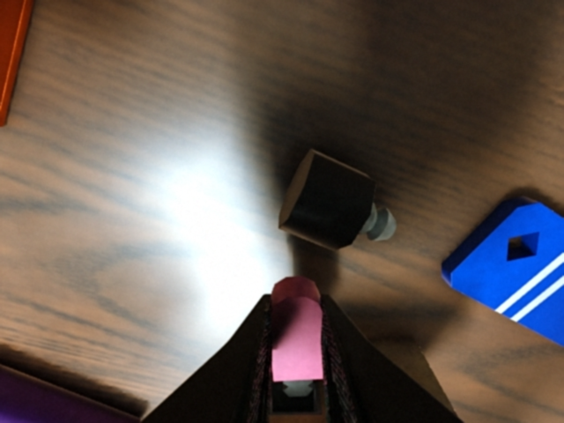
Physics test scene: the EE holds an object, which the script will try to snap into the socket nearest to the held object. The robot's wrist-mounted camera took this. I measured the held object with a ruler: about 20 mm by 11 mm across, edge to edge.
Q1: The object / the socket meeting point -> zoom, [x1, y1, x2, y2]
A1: [190, 213, 400, 423]
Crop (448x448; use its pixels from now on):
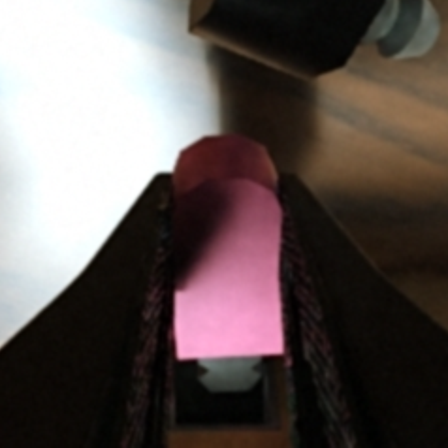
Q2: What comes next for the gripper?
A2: Turn the object 2 deg clockwise, as seen from its tail end. Shift the object 0.002 m left and 0.002 m away from the camera. Then guide it straight in.
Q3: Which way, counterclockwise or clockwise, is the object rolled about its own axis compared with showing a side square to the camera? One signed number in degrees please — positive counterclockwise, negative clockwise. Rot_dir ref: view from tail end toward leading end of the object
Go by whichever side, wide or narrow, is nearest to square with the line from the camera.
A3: 3
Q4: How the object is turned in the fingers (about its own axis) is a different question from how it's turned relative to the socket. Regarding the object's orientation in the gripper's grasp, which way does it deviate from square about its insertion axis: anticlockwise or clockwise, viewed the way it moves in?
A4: Anticlockwise
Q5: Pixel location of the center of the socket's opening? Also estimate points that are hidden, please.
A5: [219, 392]
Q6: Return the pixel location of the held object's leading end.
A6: [229, 379]
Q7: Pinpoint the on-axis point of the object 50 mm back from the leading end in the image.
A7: [225, 196]
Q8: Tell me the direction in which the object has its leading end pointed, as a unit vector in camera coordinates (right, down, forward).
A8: [0.04, 0.92, 0.40]
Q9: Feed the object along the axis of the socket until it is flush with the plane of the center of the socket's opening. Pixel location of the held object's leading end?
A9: [229, 402]
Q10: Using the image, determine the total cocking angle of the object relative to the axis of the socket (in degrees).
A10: 1 deg
